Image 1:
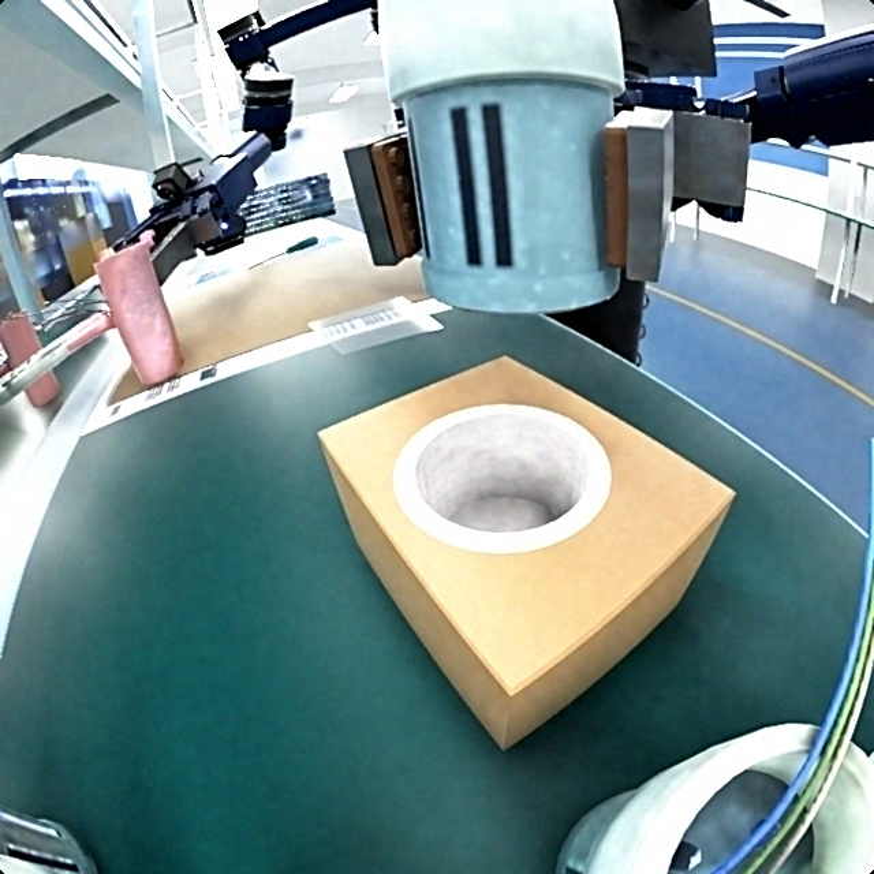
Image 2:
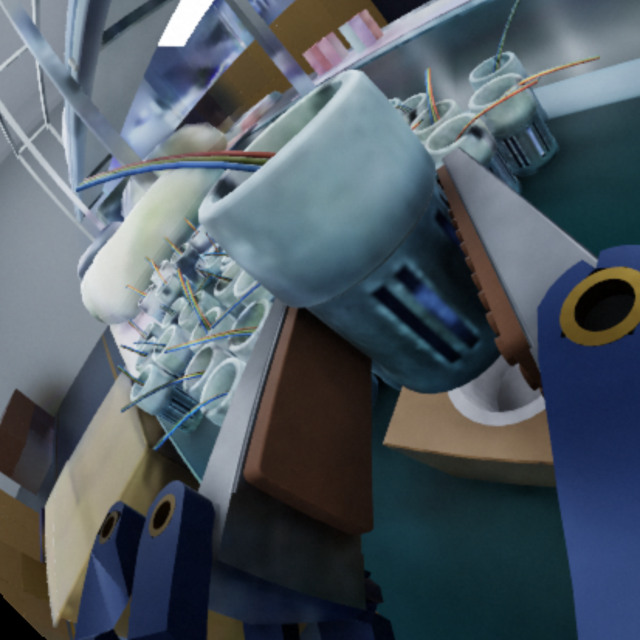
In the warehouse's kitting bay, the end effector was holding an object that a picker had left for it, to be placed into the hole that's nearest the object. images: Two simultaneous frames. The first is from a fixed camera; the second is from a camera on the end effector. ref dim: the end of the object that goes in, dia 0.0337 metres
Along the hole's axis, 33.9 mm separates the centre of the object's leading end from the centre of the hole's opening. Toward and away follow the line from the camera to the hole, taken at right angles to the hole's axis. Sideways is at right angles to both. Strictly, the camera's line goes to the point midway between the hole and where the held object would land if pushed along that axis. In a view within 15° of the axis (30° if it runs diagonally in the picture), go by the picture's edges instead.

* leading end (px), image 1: (521, 281)
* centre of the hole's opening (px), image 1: (502, 464)
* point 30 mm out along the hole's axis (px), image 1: (497, 321)
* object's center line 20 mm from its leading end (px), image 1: (514, 167)
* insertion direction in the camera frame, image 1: [0.11, 0.79, 0.60]
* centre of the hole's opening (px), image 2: (509, 354)
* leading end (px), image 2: (450, 323)
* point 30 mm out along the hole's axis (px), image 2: (453, 299)
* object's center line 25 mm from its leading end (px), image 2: (376, 250)
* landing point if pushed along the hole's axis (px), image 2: (517, 383)
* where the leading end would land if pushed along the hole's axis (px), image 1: (522, 436)

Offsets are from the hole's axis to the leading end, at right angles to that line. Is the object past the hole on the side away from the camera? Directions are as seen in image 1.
Yes

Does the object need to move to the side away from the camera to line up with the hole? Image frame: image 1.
No
